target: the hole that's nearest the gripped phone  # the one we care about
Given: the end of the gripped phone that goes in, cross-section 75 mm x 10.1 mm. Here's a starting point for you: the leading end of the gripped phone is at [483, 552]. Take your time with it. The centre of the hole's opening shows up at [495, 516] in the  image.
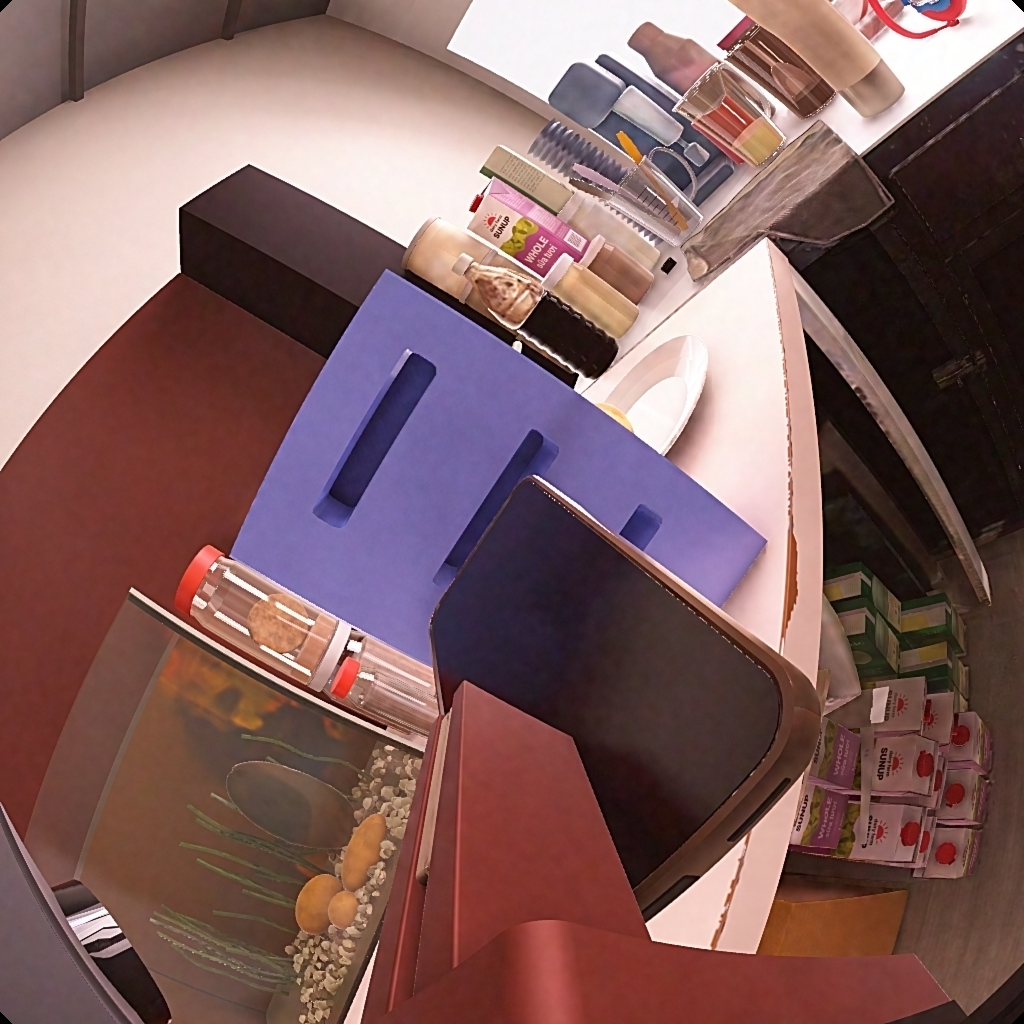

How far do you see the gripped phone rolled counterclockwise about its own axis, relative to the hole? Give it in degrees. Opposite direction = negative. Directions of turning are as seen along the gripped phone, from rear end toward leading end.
-1
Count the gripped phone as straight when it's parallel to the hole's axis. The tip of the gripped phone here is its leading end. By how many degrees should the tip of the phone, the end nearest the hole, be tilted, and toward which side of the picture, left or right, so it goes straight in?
4° to the right
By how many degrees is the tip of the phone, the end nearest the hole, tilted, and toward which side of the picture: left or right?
4° to the left
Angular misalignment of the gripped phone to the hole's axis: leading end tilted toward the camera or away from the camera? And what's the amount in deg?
0°
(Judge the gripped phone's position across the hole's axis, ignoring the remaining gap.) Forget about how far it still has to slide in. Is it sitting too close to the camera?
No
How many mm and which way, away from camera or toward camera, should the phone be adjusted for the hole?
8.4 mm toward the camera.
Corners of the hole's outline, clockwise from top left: [532, 426], [563, 447], [461, 598], [430, 582]
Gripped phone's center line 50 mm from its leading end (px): [508, 605]
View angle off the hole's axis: 18°
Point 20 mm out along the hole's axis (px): [500, 531]
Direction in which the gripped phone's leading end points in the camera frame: [-0.21, -0.25, 0.95]
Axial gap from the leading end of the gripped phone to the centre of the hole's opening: 15.9 mm
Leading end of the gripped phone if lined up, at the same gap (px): [499, 527]
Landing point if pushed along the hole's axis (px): [480, 539]
